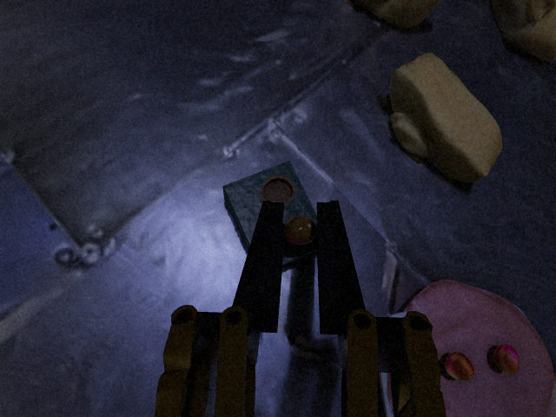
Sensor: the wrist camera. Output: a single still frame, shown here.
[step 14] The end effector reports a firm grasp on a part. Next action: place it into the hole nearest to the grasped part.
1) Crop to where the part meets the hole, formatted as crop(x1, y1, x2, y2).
crop(240, 190, 340, 290)
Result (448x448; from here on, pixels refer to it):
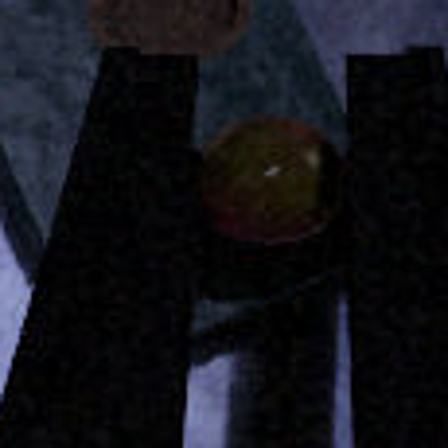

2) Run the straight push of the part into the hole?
No. Tilt the part's back end 2 degrees left and 6 degrees down in the image, pivoting on its leading end. Move the part 4.4 mm right and 4.4 mm up in the image. Then push it straight in.
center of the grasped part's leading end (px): (267, 188)
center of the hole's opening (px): (260, 193)
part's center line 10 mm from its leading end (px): (285, 165)
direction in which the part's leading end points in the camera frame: [-0.18, 0.36, 0.91]
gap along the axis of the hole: 25.6 mm
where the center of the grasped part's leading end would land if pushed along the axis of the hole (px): (232, 220)
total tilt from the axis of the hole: 6 degrees
